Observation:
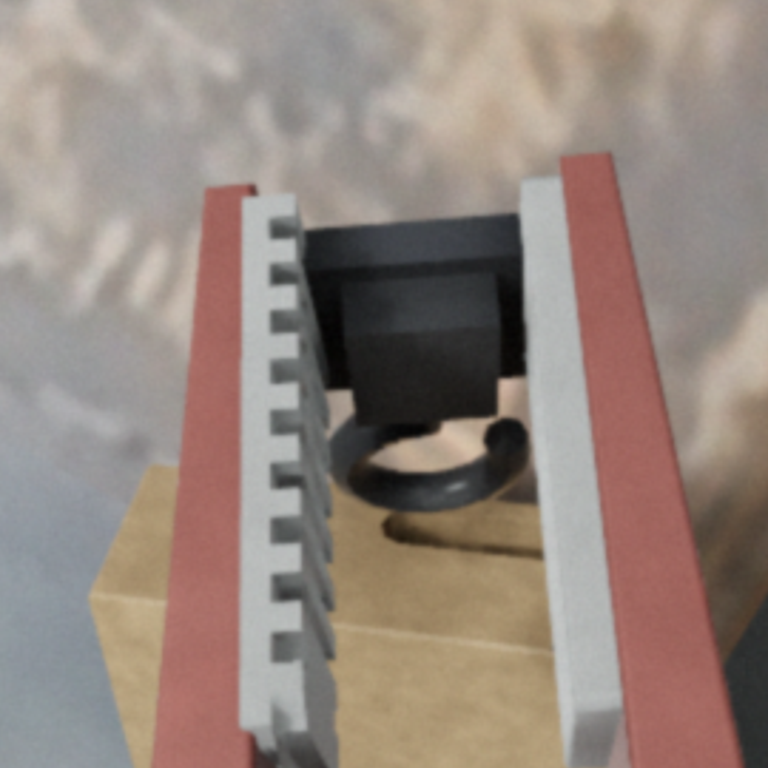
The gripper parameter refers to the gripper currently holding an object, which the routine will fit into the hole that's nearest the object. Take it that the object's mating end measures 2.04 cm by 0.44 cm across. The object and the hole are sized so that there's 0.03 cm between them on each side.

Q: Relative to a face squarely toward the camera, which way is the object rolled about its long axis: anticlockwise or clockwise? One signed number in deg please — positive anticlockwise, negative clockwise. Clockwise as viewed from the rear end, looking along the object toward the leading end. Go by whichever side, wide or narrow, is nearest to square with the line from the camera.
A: 1

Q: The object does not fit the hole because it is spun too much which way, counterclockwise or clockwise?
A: counterclockwise

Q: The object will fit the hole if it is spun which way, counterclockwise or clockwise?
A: clockwise

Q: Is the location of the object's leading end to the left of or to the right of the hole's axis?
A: Left

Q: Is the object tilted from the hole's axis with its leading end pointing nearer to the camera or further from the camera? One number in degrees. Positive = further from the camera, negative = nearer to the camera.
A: 19

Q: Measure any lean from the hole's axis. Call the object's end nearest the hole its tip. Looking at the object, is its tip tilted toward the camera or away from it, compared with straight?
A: away

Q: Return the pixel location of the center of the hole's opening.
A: [478, 535]

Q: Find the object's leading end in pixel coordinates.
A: [429, 502]

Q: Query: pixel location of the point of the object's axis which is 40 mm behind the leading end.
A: [417, 276]

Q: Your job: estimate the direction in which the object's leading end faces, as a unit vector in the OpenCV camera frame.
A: [0.07, 0.49, 0.87]

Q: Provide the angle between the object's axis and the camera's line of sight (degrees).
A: 27°

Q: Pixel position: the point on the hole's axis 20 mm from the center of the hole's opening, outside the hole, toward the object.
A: [479, 391]

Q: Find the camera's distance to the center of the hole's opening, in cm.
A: 15.1 cm

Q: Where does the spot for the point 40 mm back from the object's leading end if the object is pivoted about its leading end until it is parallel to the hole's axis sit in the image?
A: [421, 167]

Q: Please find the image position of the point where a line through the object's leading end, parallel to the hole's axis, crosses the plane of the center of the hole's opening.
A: [430, 536]

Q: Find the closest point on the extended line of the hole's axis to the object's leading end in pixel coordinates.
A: [478, 500]
